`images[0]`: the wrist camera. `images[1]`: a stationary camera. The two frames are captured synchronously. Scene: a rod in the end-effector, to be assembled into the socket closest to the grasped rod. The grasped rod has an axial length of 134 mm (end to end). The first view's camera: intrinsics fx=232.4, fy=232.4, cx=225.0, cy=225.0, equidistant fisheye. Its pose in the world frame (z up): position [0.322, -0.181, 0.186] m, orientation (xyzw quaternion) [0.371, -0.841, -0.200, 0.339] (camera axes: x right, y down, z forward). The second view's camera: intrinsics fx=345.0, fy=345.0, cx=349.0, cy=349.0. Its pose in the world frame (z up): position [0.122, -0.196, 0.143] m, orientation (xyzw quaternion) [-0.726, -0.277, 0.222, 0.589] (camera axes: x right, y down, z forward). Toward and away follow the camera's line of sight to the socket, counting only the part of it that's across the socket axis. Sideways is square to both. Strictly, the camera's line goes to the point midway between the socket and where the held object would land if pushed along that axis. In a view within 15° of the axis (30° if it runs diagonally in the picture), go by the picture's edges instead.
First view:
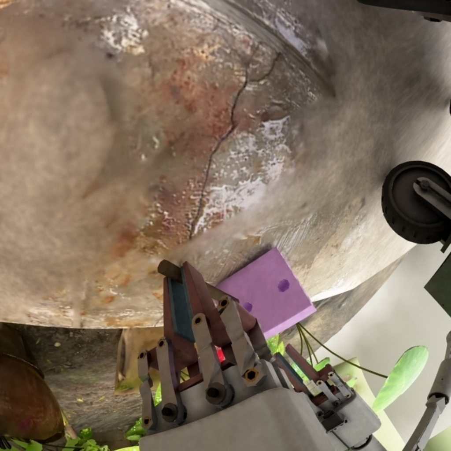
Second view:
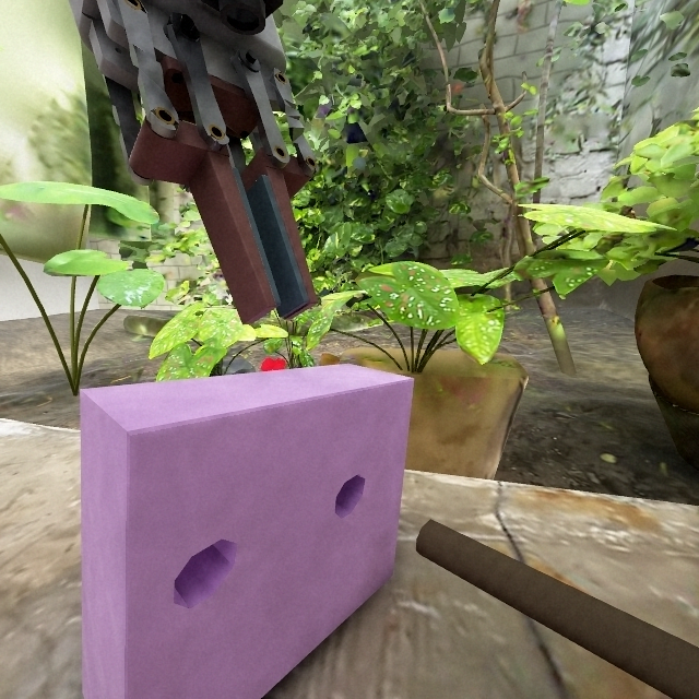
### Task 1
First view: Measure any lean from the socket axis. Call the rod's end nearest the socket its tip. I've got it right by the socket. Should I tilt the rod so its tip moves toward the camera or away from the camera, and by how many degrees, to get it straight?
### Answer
Tip toward the camera, 4.1°
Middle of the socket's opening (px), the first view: (246, 308)
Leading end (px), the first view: (235, 303)
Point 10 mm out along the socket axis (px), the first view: (243, 306)
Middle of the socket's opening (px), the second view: (350, 495)
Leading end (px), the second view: (425, 536)
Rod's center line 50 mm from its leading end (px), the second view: (619, 637)
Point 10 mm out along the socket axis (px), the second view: (371, 506)
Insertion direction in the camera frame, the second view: [-0.75, -0.14, 0.65]
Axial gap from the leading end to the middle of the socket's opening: 32.4 mm
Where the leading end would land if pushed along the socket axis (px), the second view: (351, 494)
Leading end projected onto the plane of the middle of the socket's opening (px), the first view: (246, 308)
